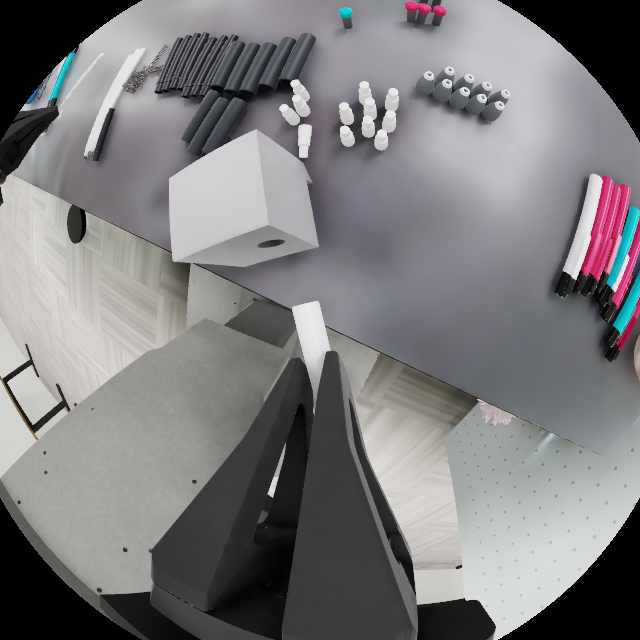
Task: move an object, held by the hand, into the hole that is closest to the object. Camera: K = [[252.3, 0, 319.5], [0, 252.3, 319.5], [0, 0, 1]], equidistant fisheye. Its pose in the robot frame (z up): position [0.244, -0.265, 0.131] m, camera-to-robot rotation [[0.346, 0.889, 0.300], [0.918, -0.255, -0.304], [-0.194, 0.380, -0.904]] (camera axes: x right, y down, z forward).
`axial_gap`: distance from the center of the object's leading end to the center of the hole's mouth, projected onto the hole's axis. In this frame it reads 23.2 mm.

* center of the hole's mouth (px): [271, 243]
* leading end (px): [305, 303]
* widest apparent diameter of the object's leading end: 28 px
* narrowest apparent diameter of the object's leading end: 1 px
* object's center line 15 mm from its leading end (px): [315, 346]
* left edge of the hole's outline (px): [257, 246]
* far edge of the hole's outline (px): [272, 246]
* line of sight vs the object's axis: 89°
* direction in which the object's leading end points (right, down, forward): [-0.23, -0.97, -0.06]
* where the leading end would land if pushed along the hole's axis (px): [293, 238]
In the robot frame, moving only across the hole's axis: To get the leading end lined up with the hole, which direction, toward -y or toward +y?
-y
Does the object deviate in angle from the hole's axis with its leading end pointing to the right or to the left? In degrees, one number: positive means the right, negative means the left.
-3
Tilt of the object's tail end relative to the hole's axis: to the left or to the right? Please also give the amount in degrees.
3° right
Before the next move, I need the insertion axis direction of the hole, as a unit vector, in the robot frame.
[-0.96, 0.11, -0.26]
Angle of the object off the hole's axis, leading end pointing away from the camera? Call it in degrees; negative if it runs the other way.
2
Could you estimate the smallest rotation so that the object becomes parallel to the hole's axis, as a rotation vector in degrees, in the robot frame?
[1, 0, -4]
